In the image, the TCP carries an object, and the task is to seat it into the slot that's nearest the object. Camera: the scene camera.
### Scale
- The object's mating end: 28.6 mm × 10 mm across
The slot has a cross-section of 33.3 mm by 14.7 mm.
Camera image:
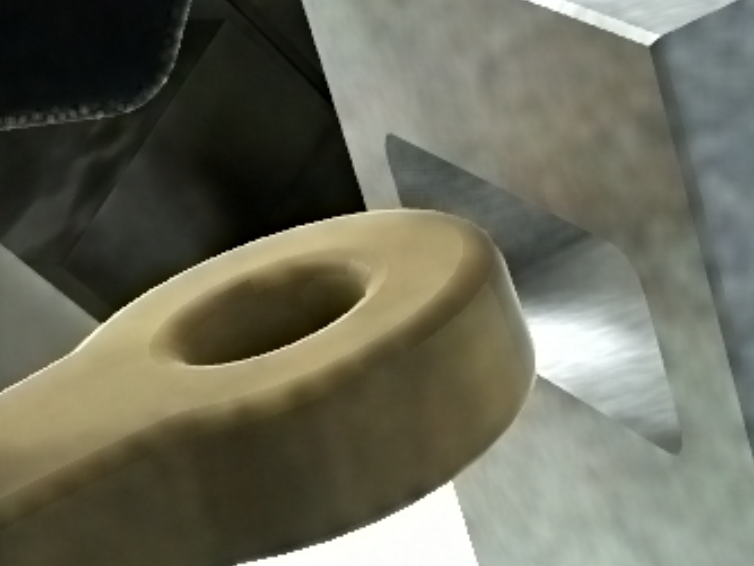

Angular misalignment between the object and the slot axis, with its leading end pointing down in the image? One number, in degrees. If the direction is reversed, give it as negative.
-1
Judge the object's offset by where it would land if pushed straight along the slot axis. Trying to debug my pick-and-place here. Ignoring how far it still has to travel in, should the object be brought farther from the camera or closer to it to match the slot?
Farther
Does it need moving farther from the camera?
Yes.
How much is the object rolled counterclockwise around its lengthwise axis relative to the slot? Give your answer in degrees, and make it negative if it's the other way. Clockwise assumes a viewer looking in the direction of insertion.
5
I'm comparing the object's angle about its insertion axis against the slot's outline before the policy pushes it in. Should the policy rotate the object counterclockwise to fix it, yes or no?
No.
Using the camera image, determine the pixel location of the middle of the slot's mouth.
(524, 285)
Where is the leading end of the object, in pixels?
(491, 275)
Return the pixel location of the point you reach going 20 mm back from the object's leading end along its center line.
(214, 421)
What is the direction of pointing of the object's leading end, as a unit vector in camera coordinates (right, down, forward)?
[0.80, -0.43, 0.42]
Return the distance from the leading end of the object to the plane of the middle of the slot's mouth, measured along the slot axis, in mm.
2.7
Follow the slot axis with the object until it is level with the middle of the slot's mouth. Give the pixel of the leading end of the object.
(527, 257)
